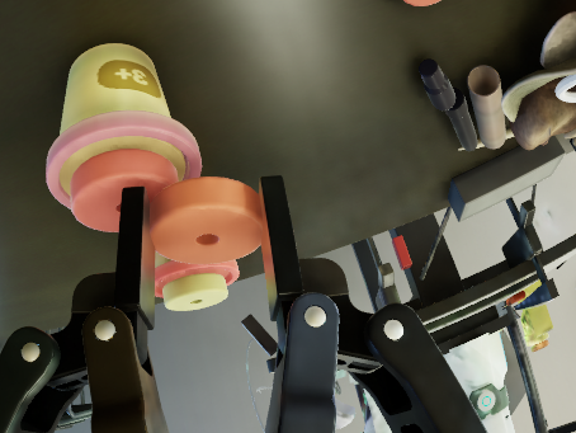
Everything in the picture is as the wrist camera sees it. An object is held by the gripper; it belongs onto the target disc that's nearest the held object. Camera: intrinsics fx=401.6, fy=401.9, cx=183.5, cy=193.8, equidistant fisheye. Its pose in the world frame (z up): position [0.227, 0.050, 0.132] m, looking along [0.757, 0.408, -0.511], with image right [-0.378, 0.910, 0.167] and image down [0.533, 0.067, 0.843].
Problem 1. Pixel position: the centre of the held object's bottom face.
(205, 210)
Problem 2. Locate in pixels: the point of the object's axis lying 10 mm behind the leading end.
(207, 237)
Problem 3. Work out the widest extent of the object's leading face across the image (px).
115
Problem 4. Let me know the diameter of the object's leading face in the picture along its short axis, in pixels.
63
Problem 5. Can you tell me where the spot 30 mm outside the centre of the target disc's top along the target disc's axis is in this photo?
(137, 295)
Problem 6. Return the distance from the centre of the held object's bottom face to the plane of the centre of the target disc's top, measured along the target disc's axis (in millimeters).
6.0
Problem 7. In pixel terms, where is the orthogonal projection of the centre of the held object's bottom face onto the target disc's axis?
(128, 224)
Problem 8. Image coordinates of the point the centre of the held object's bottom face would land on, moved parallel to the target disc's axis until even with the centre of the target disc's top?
(202, 194)
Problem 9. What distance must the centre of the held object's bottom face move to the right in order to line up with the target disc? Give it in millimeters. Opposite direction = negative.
-25.2
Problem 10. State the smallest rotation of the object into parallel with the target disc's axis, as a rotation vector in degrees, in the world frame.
[-10, 0, 0]
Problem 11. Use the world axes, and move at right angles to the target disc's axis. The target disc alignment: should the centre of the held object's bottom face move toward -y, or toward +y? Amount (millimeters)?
22.5 mm -y
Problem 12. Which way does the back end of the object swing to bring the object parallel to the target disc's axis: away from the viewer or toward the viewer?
away
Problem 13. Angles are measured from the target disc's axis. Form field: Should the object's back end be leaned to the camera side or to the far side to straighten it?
The back end should be leaned 5° to the far side.
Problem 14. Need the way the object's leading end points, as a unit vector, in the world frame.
[0.01, 0.17, -0.99]
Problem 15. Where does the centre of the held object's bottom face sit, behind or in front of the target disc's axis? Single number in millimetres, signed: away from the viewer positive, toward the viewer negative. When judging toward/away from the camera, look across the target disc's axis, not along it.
-0.7
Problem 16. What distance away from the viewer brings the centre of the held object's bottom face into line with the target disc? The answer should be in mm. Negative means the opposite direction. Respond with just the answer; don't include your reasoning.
0.7
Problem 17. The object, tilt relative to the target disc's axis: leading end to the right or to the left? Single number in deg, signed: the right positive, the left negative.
9
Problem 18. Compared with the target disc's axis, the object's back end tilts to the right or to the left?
left
